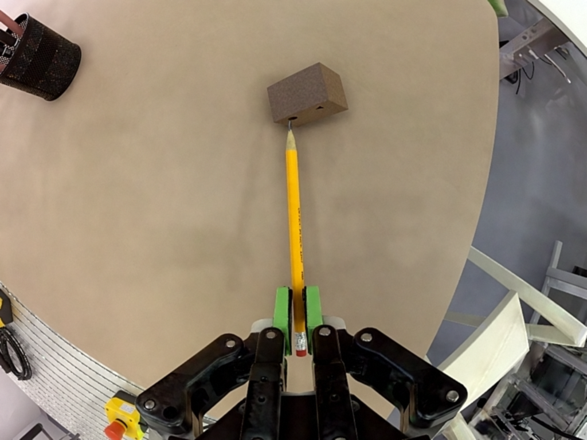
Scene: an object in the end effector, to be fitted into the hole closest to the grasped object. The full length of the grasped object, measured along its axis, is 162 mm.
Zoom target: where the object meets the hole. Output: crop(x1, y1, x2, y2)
crop(250, 90, 350, 190)
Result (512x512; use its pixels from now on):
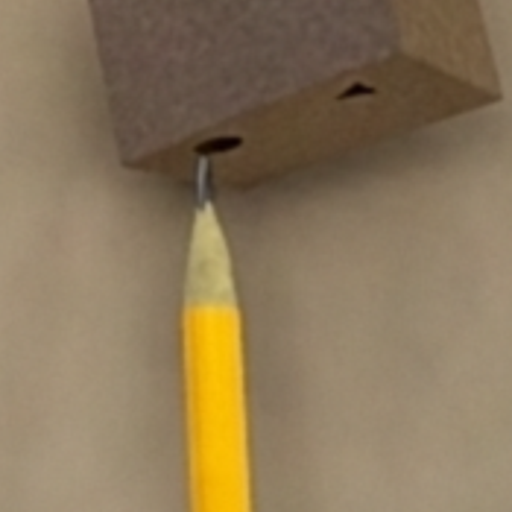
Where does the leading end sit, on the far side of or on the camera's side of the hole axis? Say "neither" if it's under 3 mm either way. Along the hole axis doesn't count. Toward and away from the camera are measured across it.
neither
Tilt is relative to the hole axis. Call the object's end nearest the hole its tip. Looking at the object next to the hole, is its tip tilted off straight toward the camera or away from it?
Its tip is tilted off away from the camera.
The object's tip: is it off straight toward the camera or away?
Away, by 15°.
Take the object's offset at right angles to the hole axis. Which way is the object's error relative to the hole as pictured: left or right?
Left
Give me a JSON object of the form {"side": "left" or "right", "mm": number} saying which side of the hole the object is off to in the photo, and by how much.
{"side": "left", "mm": 2}
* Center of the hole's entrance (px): (218, 145)
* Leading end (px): (202, 153)
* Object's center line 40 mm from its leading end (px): (215, 411)
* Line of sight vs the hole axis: 72°
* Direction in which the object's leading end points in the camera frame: [-0.05, -0.98, 0.18]
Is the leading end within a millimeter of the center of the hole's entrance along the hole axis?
Yes
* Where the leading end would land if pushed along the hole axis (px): (201, 148)
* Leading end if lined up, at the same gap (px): (219, 151)
